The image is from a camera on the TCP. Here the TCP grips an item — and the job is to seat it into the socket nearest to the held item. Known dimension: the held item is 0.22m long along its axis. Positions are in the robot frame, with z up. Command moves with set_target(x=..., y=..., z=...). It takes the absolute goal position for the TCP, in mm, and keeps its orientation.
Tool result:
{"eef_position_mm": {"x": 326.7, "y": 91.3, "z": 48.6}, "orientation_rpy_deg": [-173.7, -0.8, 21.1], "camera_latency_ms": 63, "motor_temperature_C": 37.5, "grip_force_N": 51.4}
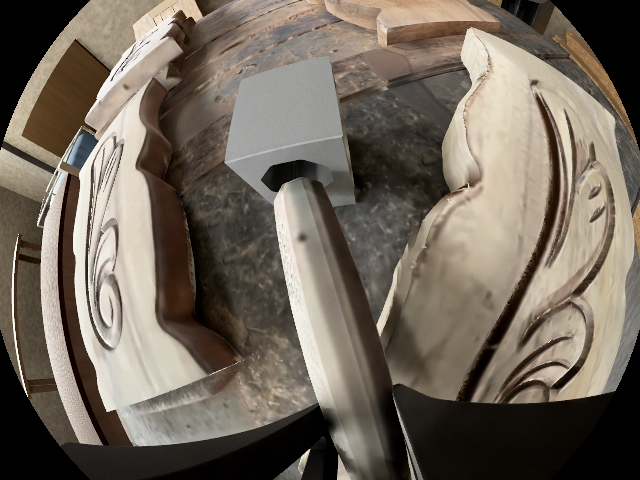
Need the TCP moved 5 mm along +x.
set_target(x=331.7, y=91.3, z=48.6)
